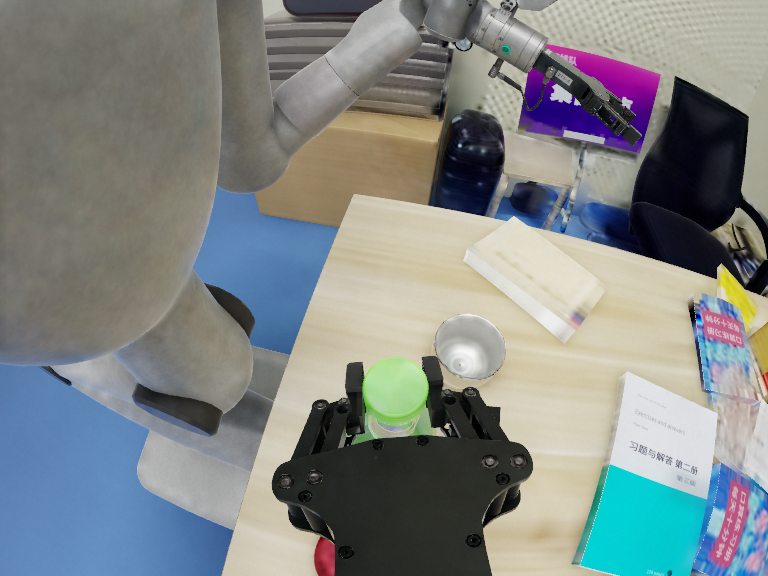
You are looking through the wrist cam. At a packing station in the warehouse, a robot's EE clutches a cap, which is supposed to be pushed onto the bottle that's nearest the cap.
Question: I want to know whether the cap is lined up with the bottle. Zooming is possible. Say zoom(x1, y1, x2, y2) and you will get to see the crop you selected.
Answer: zoom(320, 340, 440, 460)
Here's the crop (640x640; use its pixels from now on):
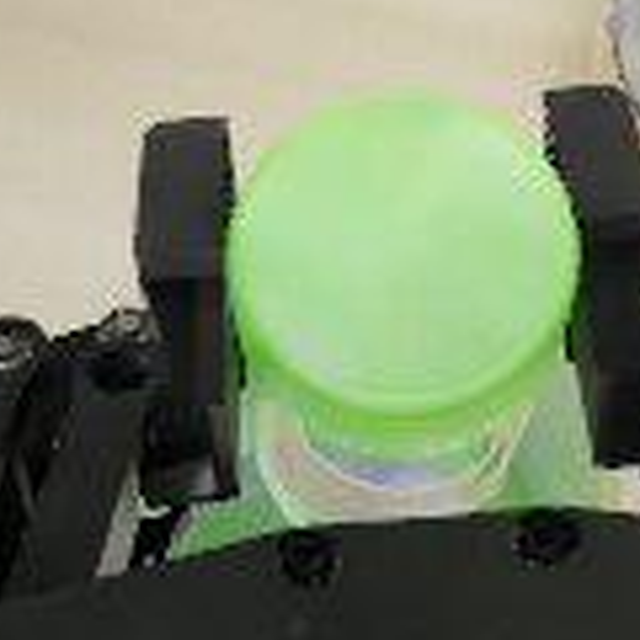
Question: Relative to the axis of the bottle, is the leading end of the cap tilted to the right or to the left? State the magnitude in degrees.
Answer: 4.3° right
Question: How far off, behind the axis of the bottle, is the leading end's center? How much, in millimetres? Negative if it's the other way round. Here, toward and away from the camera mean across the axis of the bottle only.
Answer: 4.8
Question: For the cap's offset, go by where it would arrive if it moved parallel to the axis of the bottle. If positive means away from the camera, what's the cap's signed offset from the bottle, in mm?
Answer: +4.8 mm
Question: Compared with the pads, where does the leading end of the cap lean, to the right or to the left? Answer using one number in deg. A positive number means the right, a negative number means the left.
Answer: 0.3
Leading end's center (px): (401, 303)
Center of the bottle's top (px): (402, 378)
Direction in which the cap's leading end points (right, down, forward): [0.05, 0.56, 0.83]
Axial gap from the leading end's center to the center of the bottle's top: 7.6 mm
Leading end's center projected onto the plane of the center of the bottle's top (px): (395, 328)
